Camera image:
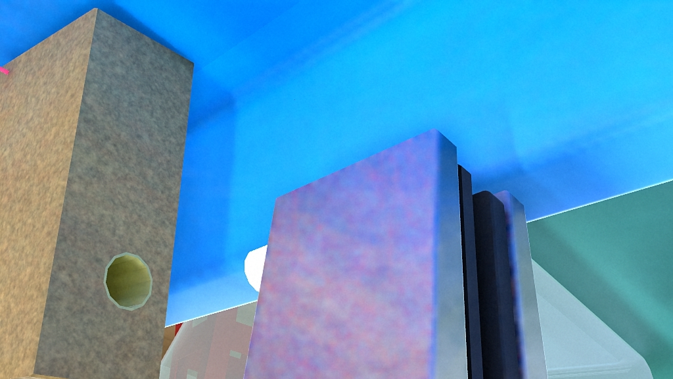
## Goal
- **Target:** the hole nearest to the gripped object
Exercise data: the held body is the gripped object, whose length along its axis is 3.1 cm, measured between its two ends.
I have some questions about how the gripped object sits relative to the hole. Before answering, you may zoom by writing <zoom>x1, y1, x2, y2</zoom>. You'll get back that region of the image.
<zoom>20, 79, 320, 379</zoom>
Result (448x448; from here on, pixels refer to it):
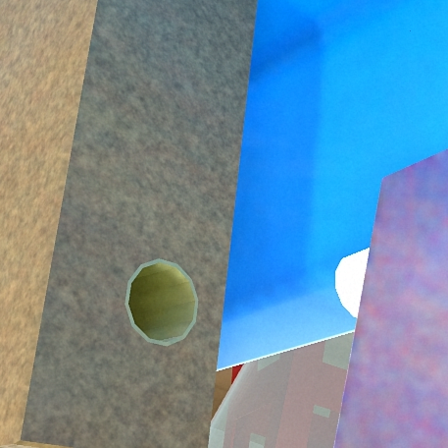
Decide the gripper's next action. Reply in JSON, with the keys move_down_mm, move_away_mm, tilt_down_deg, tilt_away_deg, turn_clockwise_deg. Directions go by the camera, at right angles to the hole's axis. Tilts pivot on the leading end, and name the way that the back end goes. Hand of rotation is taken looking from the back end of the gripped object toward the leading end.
{"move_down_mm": -2.9, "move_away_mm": -4.4, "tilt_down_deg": 6, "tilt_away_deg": -1, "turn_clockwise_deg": 0}
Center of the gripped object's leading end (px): (359, 287)
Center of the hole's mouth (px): (162, 302)
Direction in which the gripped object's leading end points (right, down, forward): [-0.76, 0.32, 0.56]
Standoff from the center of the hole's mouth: 23 mm
